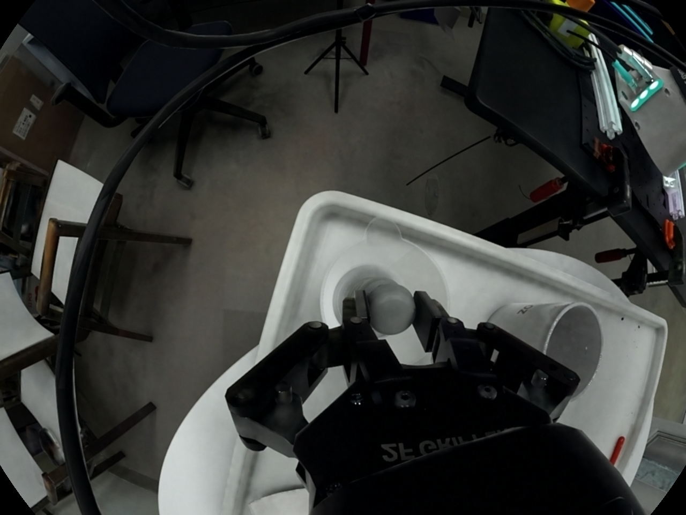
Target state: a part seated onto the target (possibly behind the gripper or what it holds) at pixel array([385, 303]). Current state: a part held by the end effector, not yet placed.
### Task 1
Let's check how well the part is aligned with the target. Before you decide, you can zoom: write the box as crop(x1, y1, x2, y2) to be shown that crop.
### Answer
crop(340, 250, 440, 350)
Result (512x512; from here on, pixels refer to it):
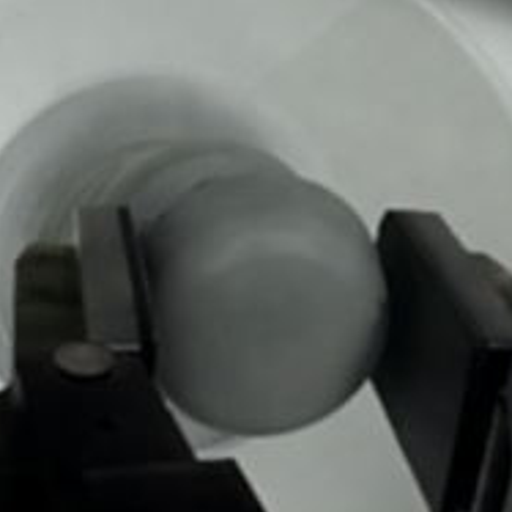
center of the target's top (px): (233, 273)
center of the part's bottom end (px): (254, 293)
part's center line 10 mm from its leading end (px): (268, 332)
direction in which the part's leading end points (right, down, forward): [0.00, -0.27, 0.96]
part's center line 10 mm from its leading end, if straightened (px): (272, 296)
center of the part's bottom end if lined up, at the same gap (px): (250, 275)
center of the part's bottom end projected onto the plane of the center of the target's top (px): (237, 291)

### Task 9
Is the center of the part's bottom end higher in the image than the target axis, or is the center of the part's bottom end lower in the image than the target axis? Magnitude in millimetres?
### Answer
2.3 mm lower

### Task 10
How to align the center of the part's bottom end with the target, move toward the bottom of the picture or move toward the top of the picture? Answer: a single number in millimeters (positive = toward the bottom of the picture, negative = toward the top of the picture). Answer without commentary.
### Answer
-2.3

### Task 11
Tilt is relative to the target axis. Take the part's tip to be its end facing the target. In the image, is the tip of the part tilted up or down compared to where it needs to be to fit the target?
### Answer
up

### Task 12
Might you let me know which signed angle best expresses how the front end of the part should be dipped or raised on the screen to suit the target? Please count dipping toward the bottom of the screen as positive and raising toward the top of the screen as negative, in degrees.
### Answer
+24°
